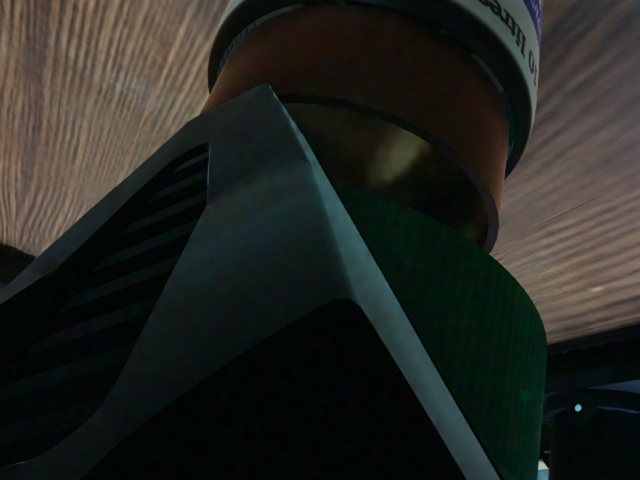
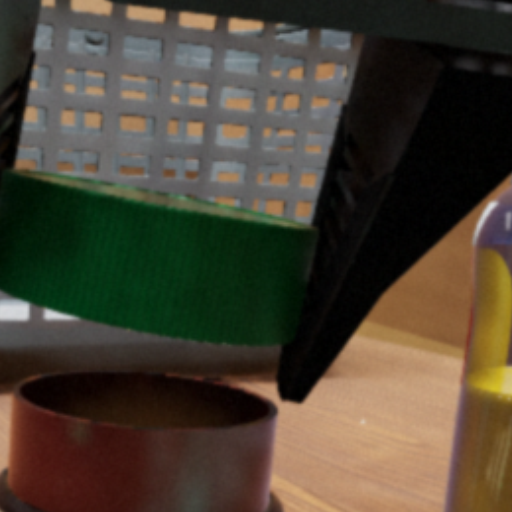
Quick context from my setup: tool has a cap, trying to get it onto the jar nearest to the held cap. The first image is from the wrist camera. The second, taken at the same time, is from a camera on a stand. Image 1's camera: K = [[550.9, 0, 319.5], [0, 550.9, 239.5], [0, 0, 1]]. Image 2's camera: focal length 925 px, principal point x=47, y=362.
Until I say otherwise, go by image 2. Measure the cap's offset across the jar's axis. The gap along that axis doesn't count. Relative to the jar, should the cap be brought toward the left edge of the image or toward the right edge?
It should be brought toward the right edge.
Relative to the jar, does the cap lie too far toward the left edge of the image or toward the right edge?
It lies too far toward the left edge.
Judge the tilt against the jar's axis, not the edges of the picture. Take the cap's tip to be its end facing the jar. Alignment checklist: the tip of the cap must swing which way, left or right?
right
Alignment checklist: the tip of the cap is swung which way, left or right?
left
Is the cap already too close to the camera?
Yes
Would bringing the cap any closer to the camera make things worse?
Yes
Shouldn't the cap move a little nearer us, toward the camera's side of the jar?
No
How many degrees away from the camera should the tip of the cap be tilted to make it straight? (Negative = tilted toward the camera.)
-2.1°
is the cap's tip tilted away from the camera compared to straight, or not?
yes
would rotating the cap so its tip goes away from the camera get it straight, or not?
no
